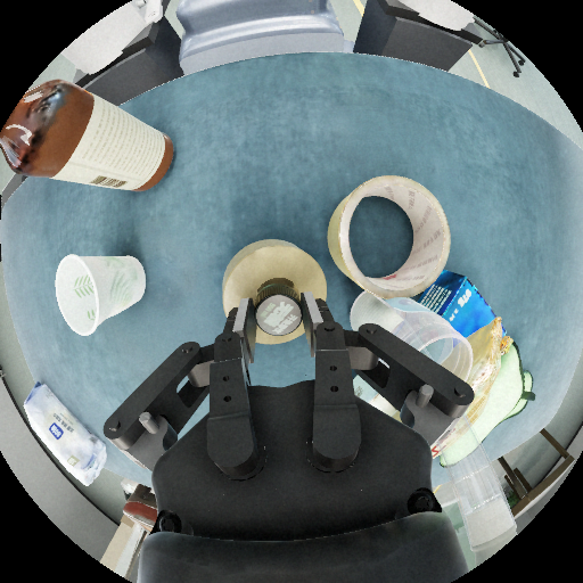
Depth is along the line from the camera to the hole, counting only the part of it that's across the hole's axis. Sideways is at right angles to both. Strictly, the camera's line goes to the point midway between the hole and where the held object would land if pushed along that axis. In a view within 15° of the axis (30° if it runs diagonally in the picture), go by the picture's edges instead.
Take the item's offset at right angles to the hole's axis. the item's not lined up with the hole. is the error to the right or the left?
to the left
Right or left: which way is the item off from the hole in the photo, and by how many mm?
Left, 1.7 mm
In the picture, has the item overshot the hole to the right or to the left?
It has overshot to the left.
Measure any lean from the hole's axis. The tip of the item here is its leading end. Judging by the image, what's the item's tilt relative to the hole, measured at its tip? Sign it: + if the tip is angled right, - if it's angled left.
12°
